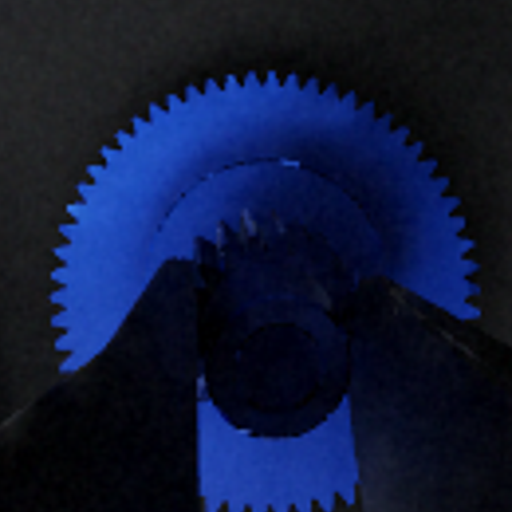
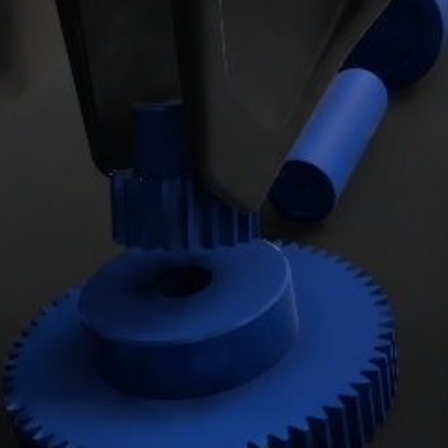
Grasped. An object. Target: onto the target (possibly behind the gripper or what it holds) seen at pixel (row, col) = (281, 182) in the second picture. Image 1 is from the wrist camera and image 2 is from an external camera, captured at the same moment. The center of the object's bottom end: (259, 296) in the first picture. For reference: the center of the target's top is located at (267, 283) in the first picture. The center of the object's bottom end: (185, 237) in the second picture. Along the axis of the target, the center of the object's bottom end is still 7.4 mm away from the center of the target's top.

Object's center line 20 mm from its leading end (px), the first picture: (279, 367)
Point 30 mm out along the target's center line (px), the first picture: (274, 288)
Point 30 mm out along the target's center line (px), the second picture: (145, 102)
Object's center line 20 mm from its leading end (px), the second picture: (182, 105)
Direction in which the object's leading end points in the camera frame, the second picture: [0.03, 0.98, 0.18]
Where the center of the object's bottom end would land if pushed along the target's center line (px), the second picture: (194, 278)
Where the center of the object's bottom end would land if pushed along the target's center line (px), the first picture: (258, 294)

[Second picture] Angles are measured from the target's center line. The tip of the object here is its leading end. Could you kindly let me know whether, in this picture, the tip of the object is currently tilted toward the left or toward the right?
The tip is tilted toward the left.

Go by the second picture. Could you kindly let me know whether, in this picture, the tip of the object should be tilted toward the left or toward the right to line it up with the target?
The tip should be tilted toward the right.

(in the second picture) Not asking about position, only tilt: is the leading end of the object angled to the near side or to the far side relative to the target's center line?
Near side

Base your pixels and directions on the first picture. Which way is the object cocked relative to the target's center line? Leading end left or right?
Left

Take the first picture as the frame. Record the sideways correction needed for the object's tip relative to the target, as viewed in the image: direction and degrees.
Right, 5.1°
